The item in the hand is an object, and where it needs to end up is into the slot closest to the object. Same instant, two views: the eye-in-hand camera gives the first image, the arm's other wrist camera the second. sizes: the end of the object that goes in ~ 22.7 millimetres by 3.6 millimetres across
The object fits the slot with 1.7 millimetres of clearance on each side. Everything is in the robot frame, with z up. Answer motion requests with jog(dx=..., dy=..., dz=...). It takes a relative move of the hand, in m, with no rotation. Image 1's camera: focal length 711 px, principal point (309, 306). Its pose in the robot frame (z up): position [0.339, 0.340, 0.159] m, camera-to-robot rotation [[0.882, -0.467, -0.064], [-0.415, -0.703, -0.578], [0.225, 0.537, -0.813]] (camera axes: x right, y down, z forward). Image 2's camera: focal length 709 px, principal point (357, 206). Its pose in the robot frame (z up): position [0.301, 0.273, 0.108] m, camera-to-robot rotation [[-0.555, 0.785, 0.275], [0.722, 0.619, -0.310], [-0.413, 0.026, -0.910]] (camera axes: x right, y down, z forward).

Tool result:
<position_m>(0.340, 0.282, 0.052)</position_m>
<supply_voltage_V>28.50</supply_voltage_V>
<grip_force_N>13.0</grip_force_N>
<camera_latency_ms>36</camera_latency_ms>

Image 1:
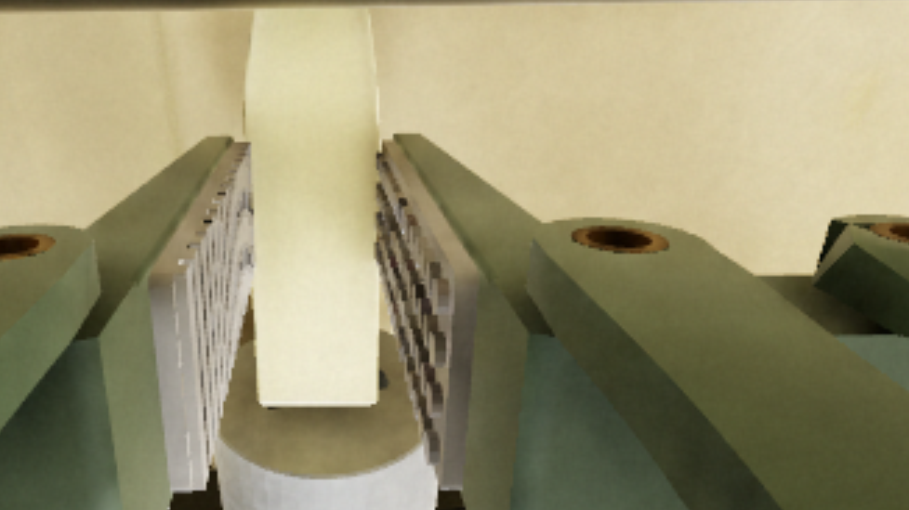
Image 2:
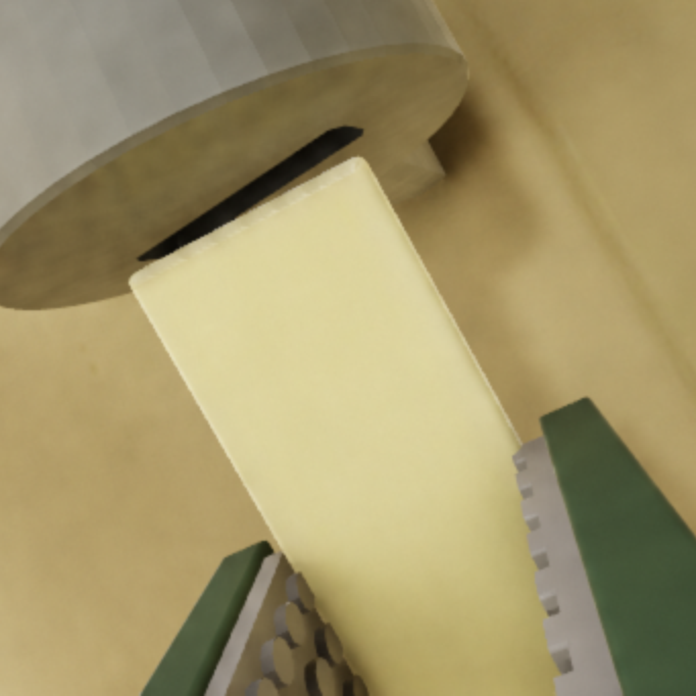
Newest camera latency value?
36 ms

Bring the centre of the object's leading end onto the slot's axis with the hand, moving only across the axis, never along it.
jog(dx=0.003, dy=-0.001, dz=-0.008)
